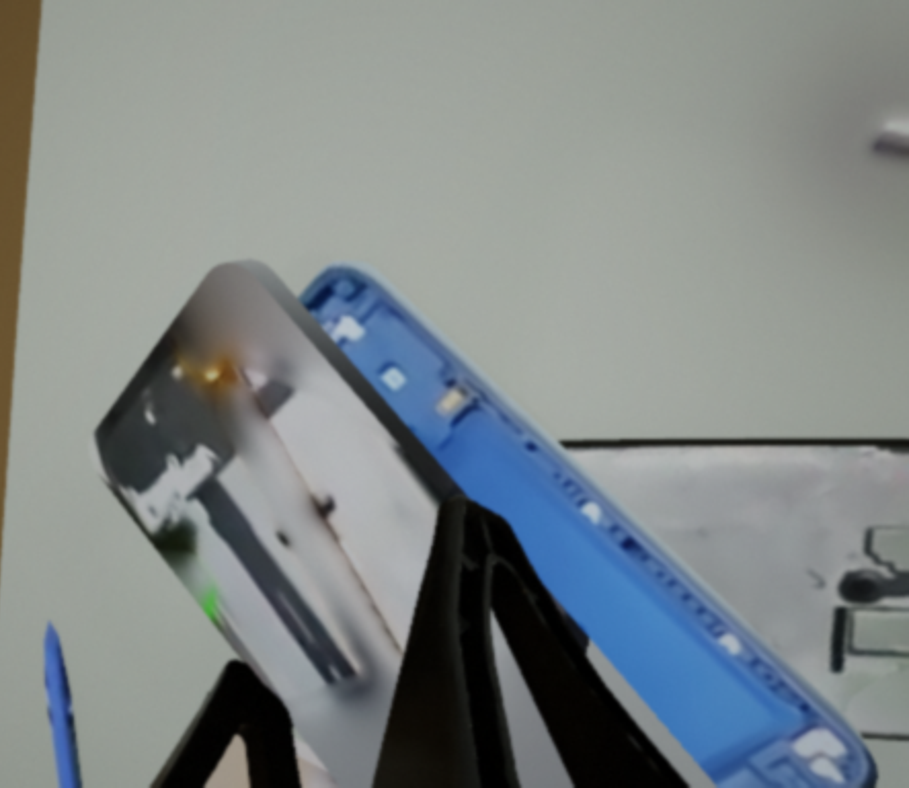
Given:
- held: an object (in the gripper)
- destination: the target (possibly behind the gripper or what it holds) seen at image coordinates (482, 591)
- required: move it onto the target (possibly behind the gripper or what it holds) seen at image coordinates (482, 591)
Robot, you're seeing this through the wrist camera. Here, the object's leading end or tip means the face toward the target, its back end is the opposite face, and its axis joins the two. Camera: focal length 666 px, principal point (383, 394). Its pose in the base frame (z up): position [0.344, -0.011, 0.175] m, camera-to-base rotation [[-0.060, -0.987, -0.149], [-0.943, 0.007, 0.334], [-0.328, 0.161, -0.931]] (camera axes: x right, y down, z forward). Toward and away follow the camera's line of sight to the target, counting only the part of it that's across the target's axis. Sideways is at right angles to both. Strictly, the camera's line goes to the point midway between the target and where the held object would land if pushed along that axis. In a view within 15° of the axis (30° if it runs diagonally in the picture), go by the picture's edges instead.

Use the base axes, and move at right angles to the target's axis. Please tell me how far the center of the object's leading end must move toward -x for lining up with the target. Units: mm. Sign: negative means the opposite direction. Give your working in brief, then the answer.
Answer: Move to the right ≈ 20.4 mm, along [-0.51, -0.86, 0.00]
Move away from the viewer ≈ -2.9 mm, along [-0.86, 0.51, 0.00]
x: 20.4 × -0.51 + -2.9 × -0.86 = -7.9 mm
Answer: +7.9
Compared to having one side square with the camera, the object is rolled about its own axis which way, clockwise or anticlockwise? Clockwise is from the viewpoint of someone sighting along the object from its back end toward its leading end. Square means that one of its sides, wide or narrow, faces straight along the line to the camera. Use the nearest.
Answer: Clockwise
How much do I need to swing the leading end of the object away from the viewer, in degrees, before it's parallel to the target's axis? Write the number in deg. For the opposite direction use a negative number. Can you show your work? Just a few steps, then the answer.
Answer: If it were straight, the object would be seen about 34° from end-on
It's seen about 43° from end-on
Its back end leans 43 - 34 = 9° away from the viewer, so its leading end points toward the viewer
Answer: +9
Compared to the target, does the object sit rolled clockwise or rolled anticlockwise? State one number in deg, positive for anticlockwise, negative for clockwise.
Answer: -6
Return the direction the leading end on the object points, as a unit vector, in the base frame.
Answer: [0.12, -0.11, -0.99]
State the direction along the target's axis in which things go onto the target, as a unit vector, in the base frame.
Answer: [0.00, 0.00, -1.00]
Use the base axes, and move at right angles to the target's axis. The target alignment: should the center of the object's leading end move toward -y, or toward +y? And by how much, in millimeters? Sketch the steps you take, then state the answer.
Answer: Move to the right ≈ 20.4 mm, along [-0.51, -0.86, 0.00]
Move away from the viewer ≈ -2.9 mm, along [-0.86, 0.51, 0.00]
y: 20.4 × -0.86 + -2.9 × 0.51 = -19.0 mm
Answer: -y, 19.0 mm
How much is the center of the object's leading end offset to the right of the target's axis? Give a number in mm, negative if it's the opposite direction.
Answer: -20.4
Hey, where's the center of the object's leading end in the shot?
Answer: (369, 608)
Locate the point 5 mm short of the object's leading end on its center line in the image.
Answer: (359, 621)
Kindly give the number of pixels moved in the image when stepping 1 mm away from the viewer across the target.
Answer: 3.5
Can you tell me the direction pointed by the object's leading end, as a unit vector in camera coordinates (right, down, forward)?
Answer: [0.42, -0.28, 0.87]
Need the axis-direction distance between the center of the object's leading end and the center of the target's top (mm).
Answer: 29.8 mm
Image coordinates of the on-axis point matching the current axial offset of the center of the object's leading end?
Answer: (456, 652)
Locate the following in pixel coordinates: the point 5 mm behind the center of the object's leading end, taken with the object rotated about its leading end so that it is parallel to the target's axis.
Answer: (361, 619)
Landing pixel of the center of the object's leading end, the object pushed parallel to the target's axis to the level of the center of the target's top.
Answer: (409, 555)
